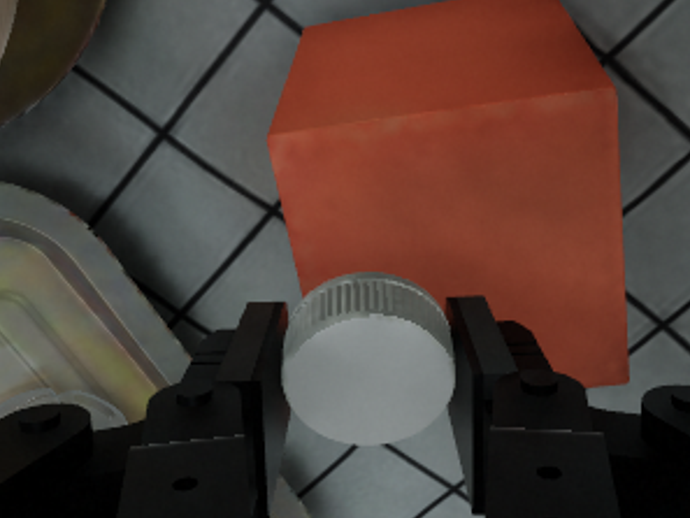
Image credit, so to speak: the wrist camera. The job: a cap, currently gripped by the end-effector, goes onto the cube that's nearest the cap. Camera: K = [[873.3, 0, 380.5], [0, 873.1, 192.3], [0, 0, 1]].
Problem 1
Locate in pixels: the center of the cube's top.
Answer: (460, 268)
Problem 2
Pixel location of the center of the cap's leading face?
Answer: (368, 339)
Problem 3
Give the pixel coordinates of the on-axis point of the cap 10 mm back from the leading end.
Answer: (369, 375)
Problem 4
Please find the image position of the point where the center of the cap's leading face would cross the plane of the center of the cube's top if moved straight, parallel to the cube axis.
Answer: (372, 267)
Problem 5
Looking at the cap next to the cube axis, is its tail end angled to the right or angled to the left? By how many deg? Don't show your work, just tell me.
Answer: 3° right
